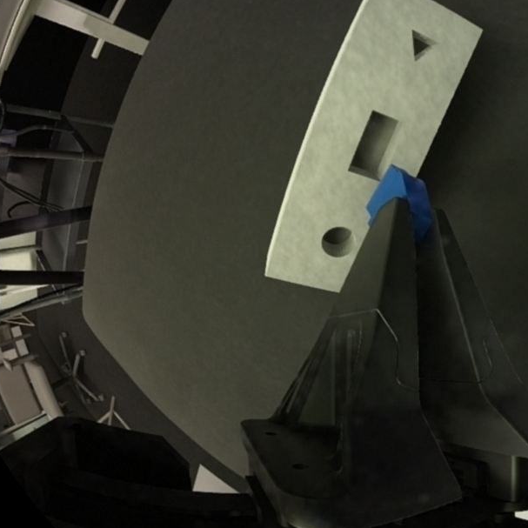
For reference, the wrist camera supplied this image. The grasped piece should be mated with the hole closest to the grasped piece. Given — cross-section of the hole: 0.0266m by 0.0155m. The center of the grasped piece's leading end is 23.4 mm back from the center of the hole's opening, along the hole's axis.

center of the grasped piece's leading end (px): (385, 189)
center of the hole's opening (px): (377, 147)
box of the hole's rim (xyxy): [347, 109, 407, 182]
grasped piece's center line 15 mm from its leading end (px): (400, 210)
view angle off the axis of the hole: 17.9°
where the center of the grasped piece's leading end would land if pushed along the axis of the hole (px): (372, 169)
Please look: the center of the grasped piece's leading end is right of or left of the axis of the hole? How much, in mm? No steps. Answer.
2 mm left
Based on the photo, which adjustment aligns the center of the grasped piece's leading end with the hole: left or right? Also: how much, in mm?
2 mm right
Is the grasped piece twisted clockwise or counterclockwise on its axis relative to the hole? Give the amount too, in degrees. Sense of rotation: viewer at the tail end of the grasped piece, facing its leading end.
6.0° clockwise
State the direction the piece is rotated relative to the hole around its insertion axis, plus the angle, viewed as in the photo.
clockwise, 6.0°
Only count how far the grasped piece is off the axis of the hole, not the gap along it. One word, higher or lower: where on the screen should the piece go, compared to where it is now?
higher
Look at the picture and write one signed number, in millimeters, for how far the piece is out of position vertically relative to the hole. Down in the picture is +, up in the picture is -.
+9 mm
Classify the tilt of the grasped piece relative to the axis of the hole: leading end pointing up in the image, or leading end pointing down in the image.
up
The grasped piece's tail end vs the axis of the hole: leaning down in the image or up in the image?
down
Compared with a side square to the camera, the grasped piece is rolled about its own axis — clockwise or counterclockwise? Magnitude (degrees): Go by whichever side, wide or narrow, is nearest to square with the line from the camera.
28.0° counterclockwise
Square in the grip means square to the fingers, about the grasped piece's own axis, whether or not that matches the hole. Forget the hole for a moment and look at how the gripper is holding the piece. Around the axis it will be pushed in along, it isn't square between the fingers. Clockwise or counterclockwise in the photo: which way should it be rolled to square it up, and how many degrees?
counterclockwise, 5.2 degrees
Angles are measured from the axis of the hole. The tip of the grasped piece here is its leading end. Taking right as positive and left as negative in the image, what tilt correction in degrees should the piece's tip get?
5.0°
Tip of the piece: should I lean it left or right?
Right.
